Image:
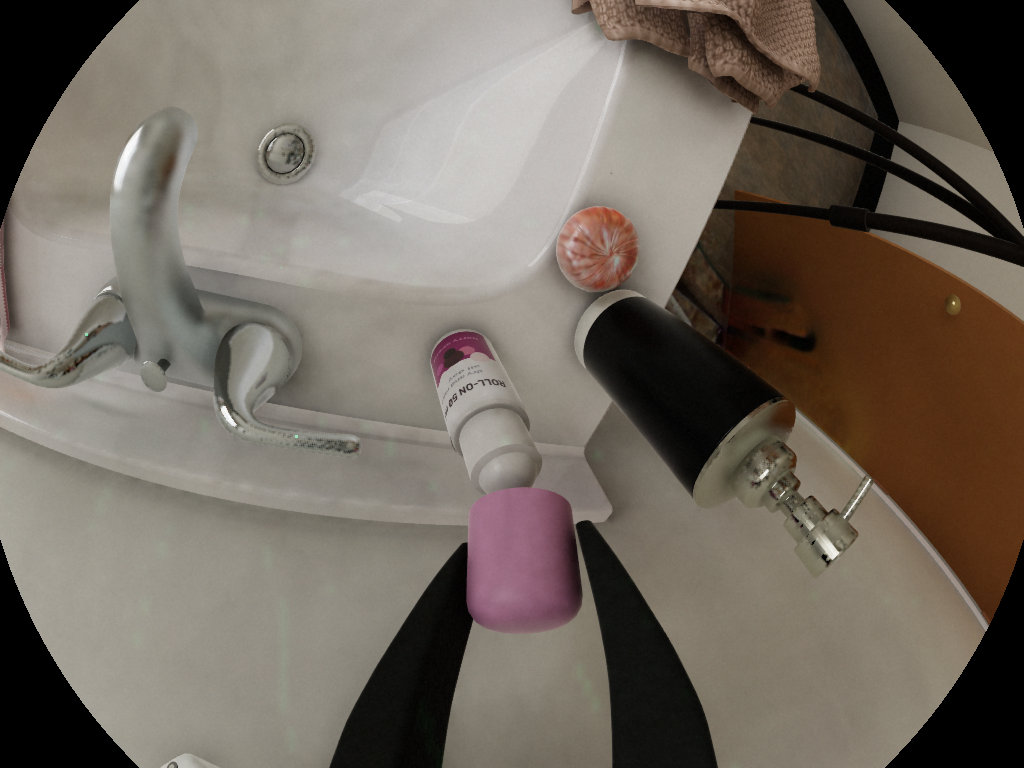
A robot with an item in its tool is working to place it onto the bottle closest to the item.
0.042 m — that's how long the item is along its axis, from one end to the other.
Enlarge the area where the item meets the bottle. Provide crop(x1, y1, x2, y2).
crop(410, 410, 610, 610)
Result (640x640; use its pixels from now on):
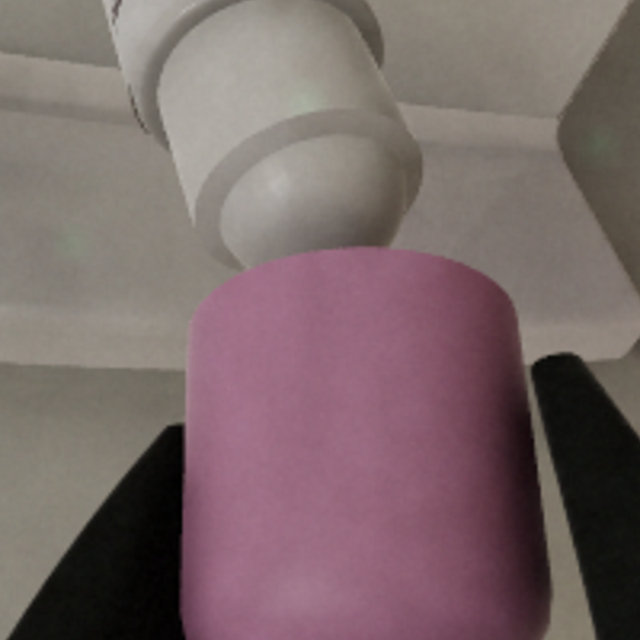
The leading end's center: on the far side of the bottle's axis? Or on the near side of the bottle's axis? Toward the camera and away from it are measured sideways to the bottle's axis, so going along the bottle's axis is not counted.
near side
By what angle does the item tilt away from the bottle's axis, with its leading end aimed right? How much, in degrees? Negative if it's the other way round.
16
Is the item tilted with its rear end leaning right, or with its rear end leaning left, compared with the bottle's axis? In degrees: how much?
left, 16 degrees
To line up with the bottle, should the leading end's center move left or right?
right
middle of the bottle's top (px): (338,264)
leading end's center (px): (353,337)
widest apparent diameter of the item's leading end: 328 px
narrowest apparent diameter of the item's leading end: 163 px
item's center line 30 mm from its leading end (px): (366,589)
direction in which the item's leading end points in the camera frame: [-0.03, -0.64, 0.77]
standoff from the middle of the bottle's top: 1.25 cm
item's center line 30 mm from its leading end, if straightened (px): (449,566)
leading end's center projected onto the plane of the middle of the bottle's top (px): (320,255)
